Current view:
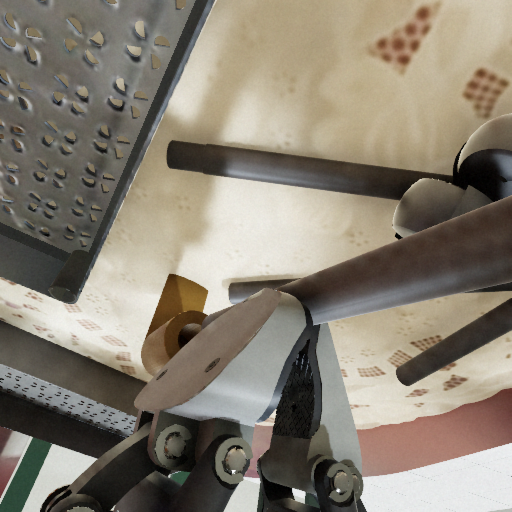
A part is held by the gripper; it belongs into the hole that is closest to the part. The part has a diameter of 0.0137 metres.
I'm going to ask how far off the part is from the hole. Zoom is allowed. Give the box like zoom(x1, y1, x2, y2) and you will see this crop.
zoom(150, 290, 250, 390)
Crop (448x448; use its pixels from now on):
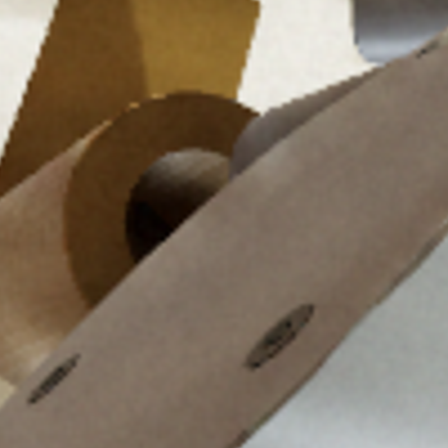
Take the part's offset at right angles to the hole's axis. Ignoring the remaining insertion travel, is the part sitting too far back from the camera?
Yes.
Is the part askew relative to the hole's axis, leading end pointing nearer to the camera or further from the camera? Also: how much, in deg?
0.0 deg
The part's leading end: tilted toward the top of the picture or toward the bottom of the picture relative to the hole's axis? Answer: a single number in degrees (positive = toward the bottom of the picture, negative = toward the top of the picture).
-3.7
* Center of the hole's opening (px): [197, 223]
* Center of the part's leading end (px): [295, 177]
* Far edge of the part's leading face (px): [355, 147]
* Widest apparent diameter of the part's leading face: 147 px
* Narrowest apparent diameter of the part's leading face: 133 px
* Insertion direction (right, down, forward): [-0.44, 0.32, 0.84]
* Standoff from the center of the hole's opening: 24.5 mm
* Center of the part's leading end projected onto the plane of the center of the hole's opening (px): [210, 218]
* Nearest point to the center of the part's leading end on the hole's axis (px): [281, 182]
